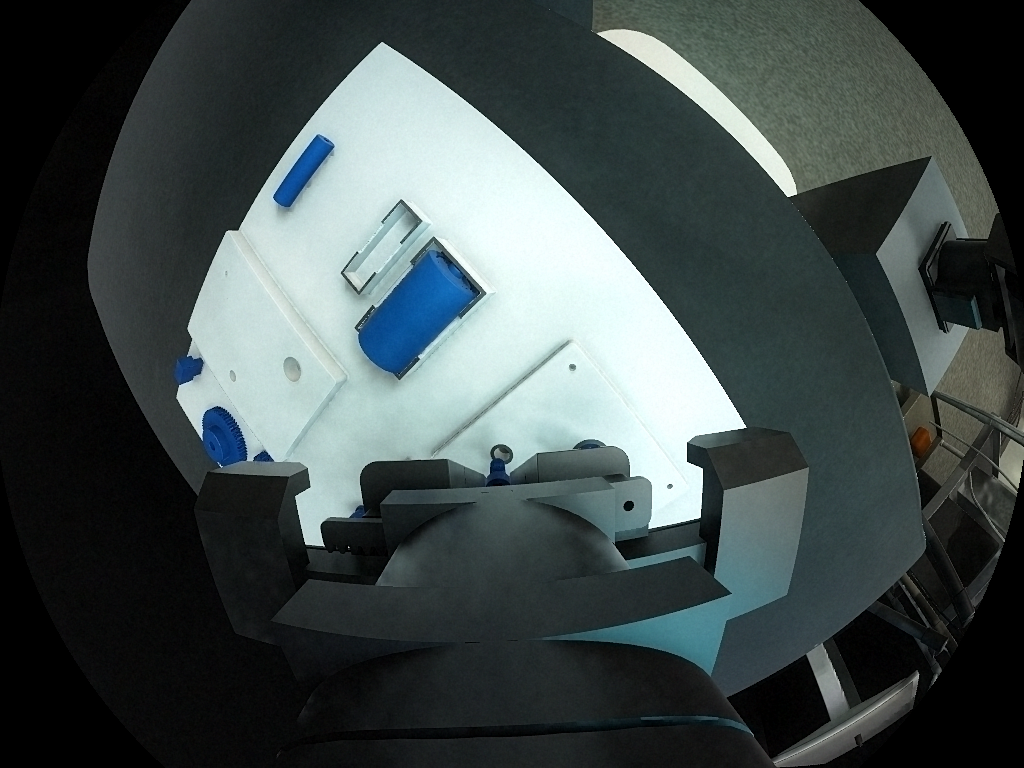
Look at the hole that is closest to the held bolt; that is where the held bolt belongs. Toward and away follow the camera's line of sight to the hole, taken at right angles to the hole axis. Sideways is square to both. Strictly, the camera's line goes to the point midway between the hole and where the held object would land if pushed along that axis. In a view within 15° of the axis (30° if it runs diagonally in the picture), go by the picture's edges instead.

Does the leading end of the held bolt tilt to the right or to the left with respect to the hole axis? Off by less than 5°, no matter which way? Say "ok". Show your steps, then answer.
Leading end at (497, 464)
20 mm back along its center line: (498, 481)
If it were straight, that would be at (489, 484)
The difference has a component of 7.3 px to the right
At about 2.03 px/mm, that's 7.3 / 2.03 = 3.6 mm
Its rear end leans asin(3.6 / 20) = 10° that way, so its leading end points to the left
So: Left
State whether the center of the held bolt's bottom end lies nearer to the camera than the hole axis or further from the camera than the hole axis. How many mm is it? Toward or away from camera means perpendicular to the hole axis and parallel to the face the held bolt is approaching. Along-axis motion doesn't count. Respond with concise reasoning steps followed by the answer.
Leading end at (497, 464), hole at (501, 454)
Gap along the axis ≈ 7.3 mm
Pushed straight in, it lands at (500, 458)
Its miss has a component of 4.3 px further from the camera
Scale that way ≈ 1.53 px/mm
Offset = 4.3 / 1.53 = 2.8 mm
So: 2.8 mm further
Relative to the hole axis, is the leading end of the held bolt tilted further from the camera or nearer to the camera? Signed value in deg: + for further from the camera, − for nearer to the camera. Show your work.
Leading end at (497, 464)
20 mm back along its center line: (498, 481)
If it were straight, that would be at (489, 484)
The difference has a component of 5.2 px nearer to the camera
At about 1.64 px/mm, that's 5.2 / 1.64 = 3.2 mm
Its rear end leans asin(3.2 / 20) = 9° that way, so its leading end points further from the camera
So: 9
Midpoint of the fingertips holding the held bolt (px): (500, 483)
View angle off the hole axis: 30°
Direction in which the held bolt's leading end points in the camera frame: [-0.05, -0.21, 0.98]
